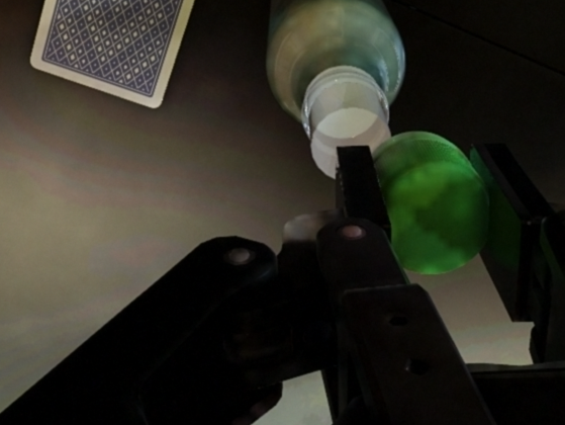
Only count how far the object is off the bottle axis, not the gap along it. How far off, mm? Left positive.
-12.5 mm
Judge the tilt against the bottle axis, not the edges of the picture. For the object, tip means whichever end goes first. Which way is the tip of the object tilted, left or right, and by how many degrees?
Left, 3 degrees
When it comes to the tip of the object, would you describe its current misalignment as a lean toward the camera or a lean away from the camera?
Away
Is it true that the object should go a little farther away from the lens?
No
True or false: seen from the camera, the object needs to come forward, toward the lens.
True
